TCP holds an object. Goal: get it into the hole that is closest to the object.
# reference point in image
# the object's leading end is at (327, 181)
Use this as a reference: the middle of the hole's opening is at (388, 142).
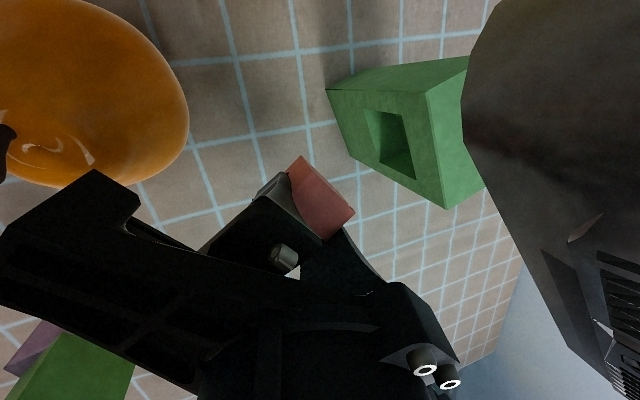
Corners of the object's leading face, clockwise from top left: (301, 154), (337, 190), (356, 213), (312, 170)
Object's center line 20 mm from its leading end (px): (301, 206)
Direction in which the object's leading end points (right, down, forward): [0.71, -0.69, -0.12]
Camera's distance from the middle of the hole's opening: 14.0 cm
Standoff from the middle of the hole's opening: 37.7 mm
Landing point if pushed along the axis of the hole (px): (384, 149)

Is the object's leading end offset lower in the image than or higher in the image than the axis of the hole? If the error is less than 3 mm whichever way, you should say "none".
none

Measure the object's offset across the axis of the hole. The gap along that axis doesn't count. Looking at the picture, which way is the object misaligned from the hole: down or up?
Down

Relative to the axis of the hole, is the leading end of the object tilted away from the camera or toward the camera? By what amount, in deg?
Toward, 12°

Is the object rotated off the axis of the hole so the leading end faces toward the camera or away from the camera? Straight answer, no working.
Toward

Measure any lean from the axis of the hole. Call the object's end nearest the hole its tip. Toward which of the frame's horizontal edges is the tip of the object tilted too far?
Toward the top edge

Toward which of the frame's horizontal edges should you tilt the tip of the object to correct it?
Toward the bottom edge

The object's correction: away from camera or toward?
Toward the camera.

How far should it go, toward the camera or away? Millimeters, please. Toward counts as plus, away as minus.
+8.8 mm

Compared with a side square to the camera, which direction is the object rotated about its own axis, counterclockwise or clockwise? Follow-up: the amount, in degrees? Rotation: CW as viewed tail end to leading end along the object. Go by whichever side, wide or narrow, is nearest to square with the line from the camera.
Clockwise, 24°

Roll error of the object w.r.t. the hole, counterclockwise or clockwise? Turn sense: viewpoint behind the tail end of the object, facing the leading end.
Counterclockwise
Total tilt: 19°
